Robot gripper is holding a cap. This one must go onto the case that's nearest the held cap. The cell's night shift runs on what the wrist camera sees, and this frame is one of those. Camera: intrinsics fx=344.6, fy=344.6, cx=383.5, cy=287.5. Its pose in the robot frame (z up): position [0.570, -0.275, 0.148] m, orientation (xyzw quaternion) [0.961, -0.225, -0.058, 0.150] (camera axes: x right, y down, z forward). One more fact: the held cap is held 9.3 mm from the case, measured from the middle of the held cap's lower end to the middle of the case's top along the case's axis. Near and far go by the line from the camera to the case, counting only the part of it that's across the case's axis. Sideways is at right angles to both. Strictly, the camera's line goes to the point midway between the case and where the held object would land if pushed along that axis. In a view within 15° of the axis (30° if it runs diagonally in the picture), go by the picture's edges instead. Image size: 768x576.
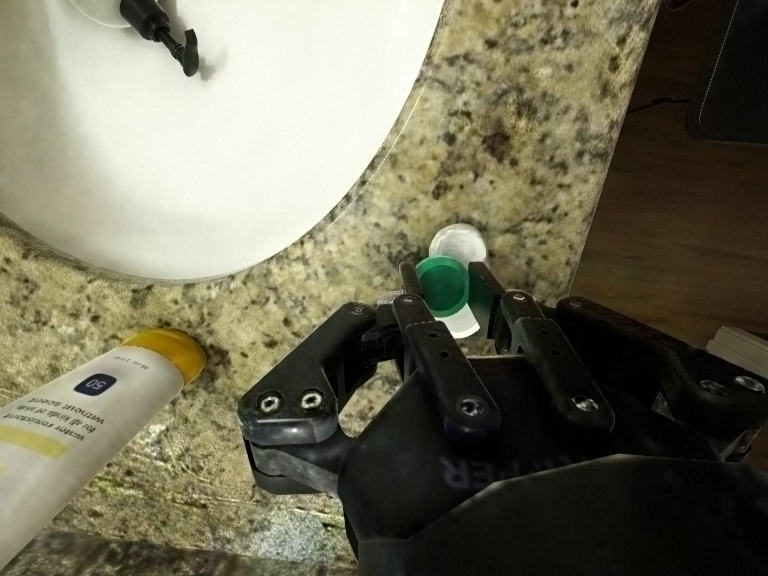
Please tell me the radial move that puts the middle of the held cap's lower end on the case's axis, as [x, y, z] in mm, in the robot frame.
[17.3, 6.7, 0.0]

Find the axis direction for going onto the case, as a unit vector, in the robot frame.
[0.00, 0.00, -1.00]

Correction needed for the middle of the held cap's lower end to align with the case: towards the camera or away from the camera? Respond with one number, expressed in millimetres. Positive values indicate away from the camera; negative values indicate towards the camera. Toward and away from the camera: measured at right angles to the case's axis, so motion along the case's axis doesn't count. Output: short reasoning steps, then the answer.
Leading end at (437, 284), case at (460, 254)
Gap along the axis ≈ 9.3 mm
Pushed straight on, it lands at (435, 279)
Its miss has a component of 10.8 px away from the camera
Scale that way ≈ 1.78 px/mm
Offset = 10.8 / 1.78 = 6.1 mm
=> -6.1

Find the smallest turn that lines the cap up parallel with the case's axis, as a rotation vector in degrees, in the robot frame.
[3, -7, 0]

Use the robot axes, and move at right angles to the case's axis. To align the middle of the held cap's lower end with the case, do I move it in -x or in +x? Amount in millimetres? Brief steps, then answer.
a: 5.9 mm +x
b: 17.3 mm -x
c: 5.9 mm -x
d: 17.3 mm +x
Move right ≈ 17.5 mm, along [1.00, 0.04, 0.00]
Move away from the camera ≈ -6.1 mm, along [0.04, -1.00, 0.00]
x: 17.5 × 1.0 + -6.1 × 0.04 = 17.3 mm
=> d

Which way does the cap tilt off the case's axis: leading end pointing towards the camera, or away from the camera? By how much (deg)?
away, 3 deg
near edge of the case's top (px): (449, 232)
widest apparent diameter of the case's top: 51 px
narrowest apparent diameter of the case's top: 48 px
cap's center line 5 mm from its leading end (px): (439, 286)
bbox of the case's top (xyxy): [435, 229, 486, 279]
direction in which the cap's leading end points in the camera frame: [-0.04, -0.21, 0.98]
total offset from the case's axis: 18.5 mm
